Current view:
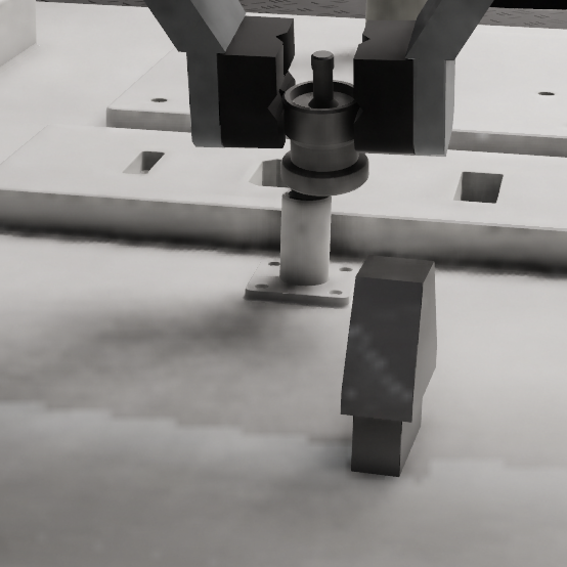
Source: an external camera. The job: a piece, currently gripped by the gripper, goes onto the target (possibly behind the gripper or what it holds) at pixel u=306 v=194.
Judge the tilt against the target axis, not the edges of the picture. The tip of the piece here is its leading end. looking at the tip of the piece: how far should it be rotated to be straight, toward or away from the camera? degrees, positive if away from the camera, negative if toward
-11°

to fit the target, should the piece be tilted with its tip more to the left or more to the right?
left

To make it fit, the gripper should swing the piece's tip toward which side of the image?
Left

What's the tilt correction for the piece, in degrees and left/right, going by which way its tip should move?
3° left

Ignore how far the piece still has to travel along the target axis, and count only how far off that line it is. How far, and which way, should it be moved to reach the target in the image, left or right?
2.9 mm left

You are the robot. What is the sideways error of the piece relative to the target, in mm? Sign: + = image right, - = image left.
+2.9 mm
